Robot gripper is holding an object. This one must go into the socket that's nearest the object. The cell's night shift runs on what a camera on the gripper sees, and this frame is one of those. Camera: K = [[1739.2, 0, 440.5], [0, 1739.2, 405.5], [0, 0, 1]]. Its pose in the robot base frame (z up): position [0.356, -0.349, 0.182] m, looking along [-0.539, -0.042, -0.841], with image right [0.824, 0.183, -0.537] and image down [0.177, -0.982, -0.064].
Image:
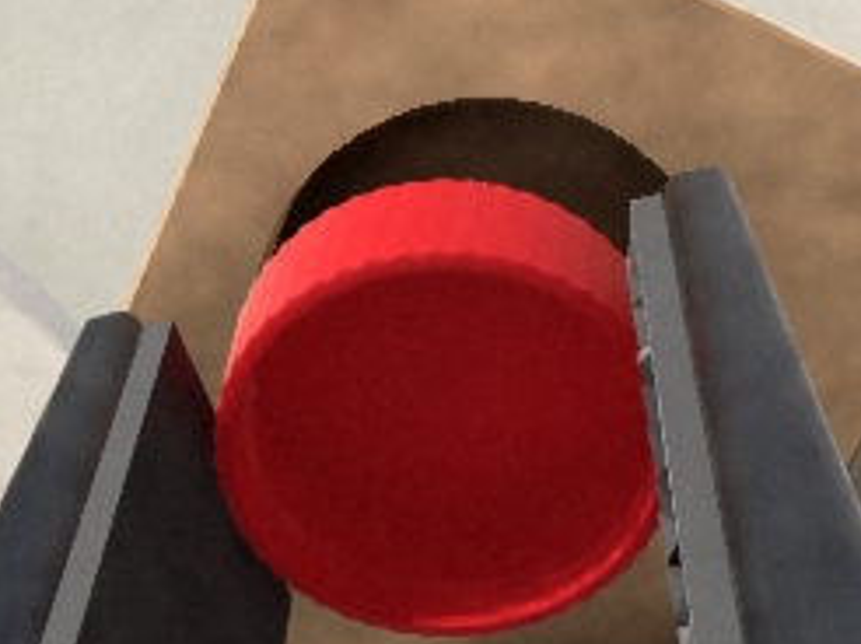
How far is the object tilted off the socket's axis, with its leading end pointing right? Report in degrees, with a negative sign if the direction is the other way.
-2

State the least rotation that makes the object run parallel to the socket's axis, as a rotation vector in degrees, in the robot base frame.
[-14, -5, 7]

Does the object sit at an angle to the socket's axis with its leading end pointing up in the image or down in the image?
up

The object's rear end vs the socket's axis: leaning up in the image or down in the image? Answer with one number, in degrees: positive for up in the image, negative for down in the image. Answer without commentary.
-16

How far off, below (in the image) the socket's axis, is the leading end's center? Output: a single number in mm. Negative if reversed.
0.0

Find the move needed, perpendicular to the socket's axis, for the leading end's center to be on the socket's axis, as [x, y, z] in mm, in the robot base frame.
[2.0, 0.4, -1.1]

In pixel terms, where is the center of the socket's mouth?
[487, 338]

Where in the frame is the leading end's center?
[449, 368]

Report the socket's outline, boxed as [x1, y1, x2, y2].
[251, 97, 728, 560]

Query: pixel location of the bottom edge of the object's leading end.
[450, 541]

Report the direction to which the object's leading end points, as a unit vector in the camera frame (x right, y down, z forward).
[0.02, -0.54, 0.84]

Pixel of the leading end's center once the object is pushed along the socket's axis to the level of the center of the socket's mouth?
[457, 337]

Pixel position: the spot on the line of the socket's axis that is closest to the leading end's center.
[481, 369]
